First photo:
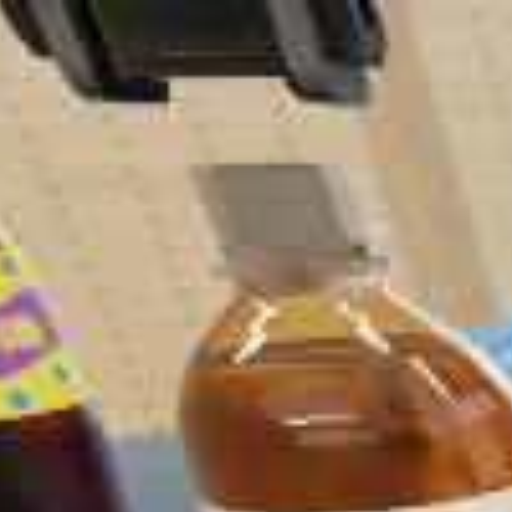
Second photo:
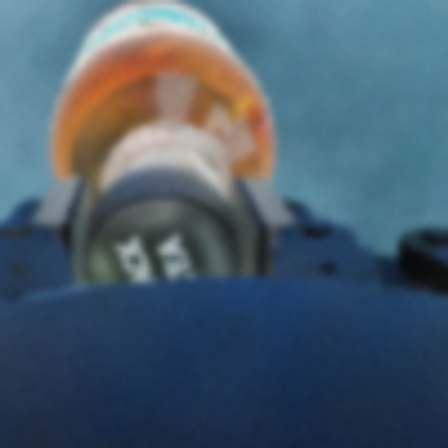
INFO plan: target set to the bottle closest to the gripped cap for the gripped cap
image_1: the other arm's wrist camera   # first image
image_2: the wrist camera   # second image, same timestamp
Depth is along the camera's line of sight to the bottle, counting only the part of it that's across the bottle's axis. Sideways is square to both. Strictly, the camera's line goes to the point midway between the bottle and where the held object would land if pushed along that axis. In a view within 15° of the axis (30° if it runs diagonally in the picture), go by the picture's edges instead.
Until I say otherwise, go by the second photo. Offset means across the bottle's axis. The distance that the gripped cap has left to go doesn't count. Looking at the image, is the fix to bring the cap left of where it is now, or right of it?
The fix is to bring it right.

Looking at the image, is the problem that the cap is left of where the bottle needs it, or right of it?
It's left of it.

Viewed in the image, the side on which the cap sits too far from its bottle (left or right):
Left
